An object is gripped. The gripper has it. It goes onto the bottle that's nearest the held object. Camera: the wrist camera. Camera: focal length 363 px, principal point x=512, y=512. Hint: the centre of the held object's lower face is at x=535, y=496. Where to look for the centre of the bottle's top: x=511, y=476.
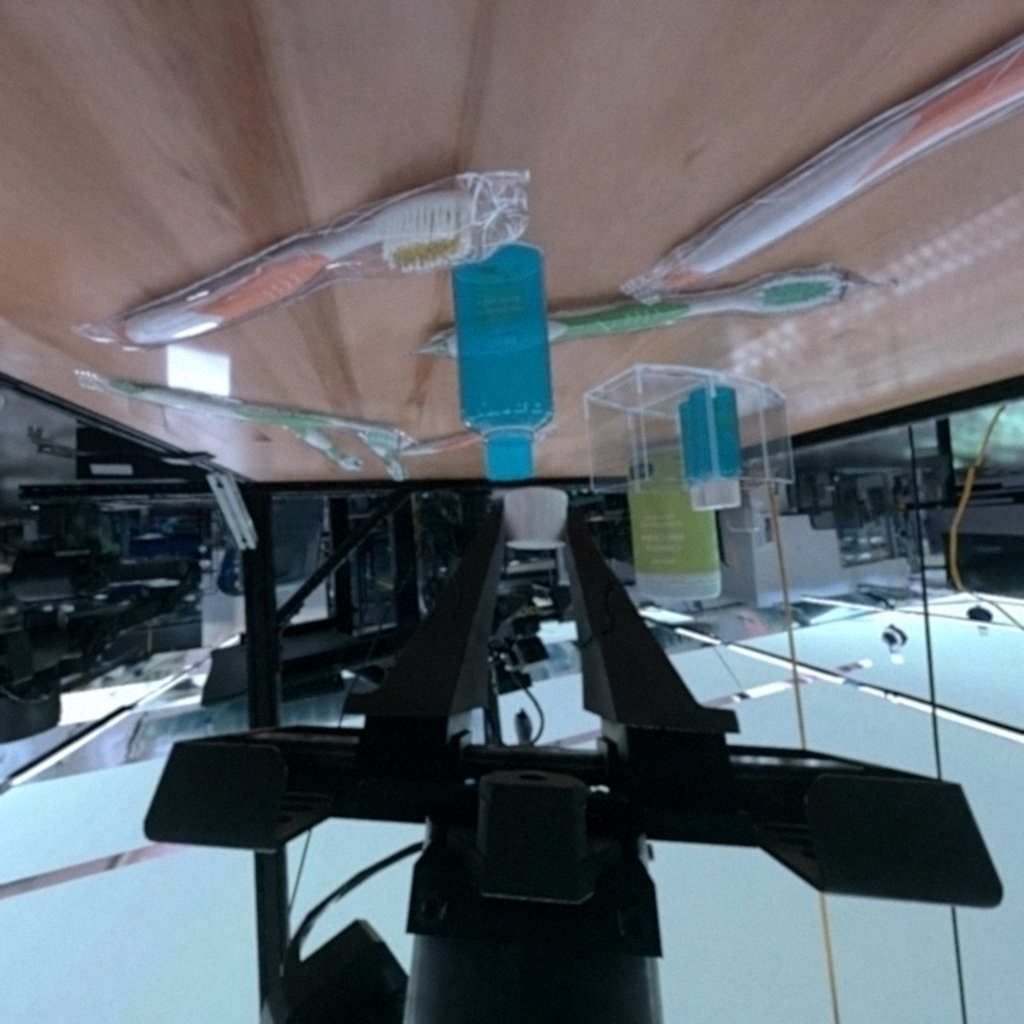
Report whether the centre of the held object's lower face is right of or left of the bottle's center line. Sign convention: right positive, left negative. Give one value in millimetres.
8.8
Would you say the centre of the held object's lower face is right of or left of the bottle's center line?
Right
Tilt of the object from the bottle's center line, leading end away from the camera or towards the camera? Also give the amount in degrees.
Away, 9°
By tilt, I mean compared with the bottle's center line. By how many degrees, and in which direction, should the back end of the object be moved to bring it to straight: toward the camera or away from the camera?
9°, away from the camera
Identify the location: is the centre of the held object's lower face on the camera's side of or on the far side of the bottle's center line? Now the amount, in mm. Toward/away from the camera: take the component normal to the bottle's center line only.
Can't tell exactly from this view: somewhere between 11.0 mm to the camera's side and 0.0 mm. A closer look or another angle would help.
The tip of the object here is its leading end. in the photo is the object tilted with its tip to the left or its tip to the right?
right
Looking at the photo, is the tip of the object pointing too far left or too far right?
It's pointing too far right.
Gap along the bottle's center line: 8.5 mm
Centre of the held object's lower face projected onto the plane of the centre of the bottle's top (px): x=534, y=473
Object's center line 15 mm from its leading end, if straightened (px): x=538, y=536
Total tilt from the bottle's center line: 10°
